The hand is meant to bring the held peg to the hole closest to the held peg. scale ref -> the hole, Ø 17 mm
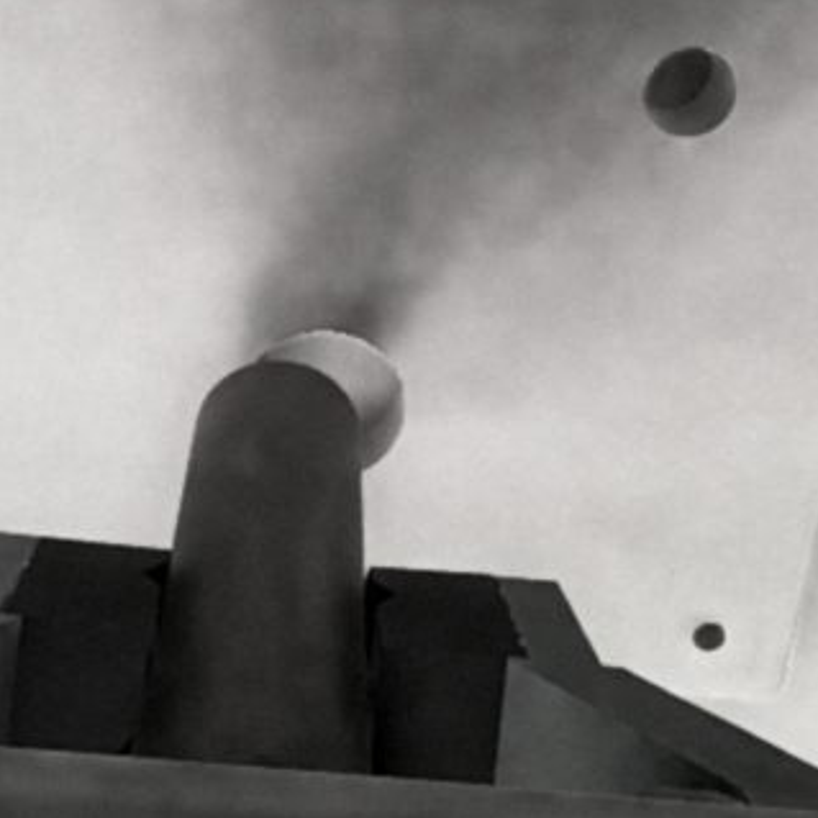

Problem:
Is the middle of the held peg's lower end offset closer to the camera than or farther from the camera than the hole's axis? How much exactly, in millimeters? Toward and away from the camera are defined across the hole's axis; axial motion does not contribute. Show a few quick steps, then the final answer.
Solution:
Leading end at [277, 432], hole at [323, 407]
Gap along the axis ≈ 9.8 mm
Pushed straight in, it lands at [282, 382]
Its miss has a component of 22.7 px closer to the camera
Scale that way ≈ 8.62 px/mm
Offset = 22.7 / 8.62 = 2.6 mm
Answer: Closer, 2.6 mm

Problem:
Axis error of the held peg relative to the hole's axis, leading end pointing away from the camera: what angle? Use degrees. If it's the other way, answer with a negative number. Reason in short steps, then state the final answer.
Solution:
If it were straight, the held peg would be seen about 31° from end-on
It's seen about 32° from end-on
Its rear end leans 32 - 31 = 1° farther from the camera, so its leading end points closer to the camera
Answer: -1
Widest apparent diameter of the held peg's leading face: 166 px
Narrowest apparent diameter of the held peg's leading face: 145 px
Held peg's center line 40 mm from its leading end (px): [252, 750]
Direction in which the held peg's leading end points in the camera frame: [-0.02, -0.29, 0.96]
